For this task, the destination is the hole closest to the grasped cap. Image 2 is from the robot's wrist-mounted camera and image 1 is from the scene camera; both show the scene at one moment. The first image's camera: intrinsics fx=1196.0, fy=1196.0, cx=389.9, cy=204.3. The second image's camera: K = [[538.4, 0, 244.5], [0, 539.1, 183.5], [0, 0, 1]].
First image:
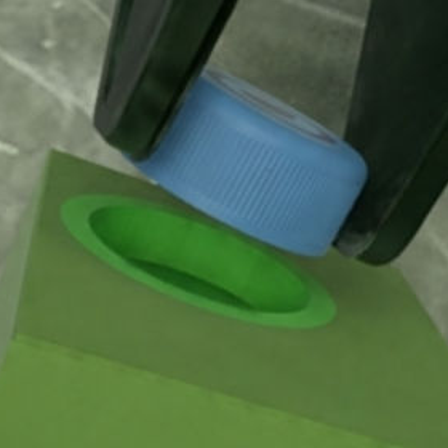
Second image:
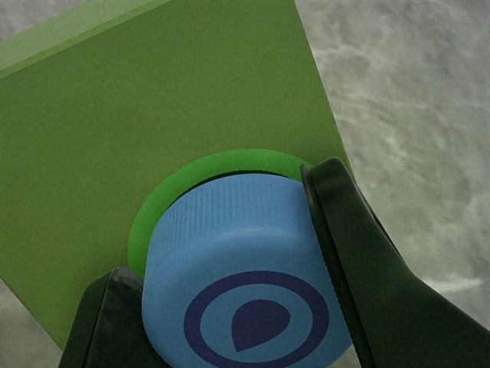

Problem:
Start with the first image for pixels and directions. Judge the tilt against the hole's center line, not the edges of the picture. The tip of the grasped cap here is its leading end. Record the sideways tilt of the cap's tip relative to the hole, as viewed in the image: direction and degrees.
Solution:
Left, 6.6°
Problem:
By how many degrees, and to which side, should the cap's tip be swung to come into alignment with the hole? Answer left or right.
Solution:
6.6 degrees, right
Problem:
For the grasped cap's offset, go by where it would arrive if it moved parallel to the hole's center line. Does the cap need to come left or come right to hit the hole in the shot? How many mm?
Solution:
Right, 1 mm
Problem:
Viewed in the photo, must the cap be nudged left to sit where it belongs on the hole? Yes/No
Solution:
No
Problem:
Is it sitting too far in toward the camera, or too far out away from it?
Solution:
Too far in toward the camera
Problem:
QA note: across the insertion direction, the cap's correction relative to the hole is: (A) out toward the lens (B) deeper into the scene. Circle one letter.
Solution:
B
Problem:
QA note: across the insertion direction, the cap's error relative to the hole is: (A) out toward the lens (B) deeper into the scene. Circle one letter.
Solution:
A
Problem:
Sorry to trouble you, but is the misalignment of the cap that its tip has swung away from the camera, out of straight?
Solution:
No
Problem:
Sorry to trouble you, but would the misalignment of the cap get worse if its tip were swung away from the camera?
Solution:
No
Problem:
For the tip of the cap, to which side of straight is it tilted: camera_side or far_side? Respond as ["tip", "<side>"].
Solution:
["tip", "camera_side"]
